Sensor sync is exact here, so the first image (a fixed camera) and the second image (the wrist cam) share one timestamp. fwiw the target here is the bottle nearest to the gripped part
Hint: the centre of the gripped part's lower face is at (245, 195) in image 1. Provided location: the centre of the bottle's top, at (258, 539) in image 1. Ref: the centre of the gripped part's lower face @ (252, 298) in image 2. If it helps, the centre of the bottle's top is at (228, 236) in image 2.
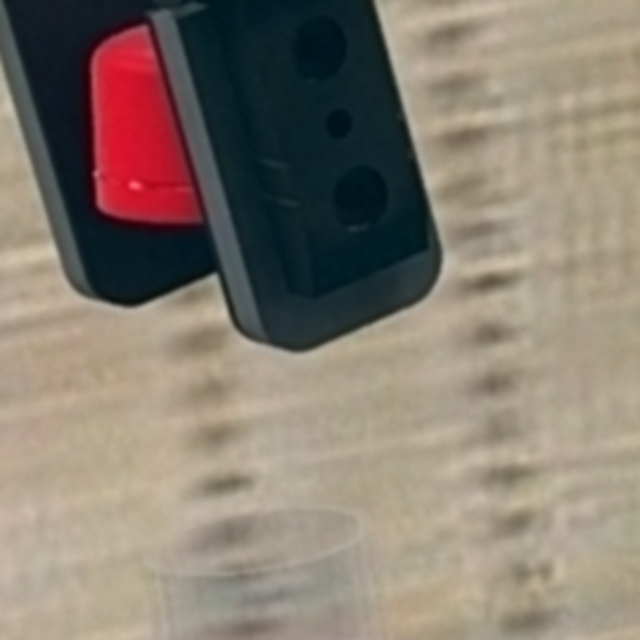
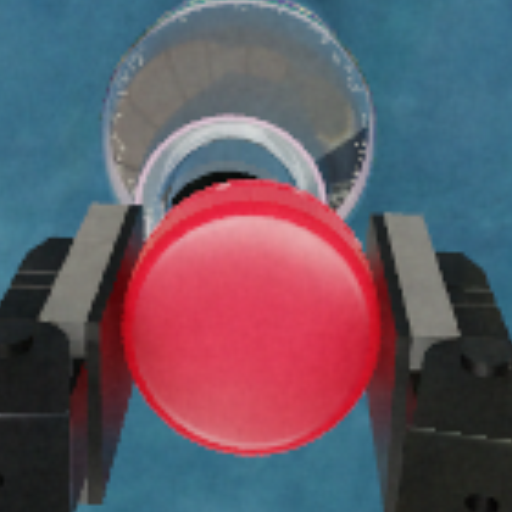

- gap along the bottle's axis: 37 mm
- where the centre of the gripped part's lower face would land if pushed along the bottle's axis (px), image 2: (254, 220)
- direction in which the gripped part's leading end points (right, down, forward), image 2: [0.03, -0.06, 1.00]
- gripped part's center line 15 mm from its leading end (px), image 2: (251, 328)
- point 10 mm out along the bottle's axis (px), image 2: (226, 255)
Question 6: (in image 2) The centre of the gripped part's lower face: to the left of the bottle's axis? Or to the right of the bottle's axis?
right
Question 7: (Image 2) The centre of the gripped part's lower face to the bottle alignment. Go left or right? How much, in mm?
left, 4 mm
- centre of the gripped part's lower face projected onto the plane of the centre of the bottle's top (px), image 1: (299, 538)
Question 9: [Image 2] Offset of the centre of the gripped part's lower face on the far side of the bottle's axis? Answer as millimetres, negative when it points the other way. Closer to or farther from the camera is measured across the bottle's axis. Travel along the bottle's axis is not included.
-3
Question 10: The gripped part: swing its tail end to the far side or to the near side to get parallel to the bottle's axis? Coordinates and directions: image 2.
far side
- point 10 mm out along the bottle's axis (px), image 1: (243, 448)
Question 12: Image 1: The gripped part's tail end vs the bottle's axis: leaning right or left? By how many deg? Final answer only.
right, 5 degrees
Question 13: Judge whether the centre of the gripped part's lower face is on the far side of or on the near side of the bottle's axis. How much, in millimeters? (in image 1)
near side, 2 mm
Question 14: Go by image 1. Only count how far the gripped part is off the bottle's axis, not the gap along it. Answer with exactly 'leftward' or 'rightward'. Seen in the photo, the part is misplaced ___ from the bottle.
rightward
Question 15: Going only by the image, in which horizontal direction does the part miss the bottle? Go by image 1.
Rightward
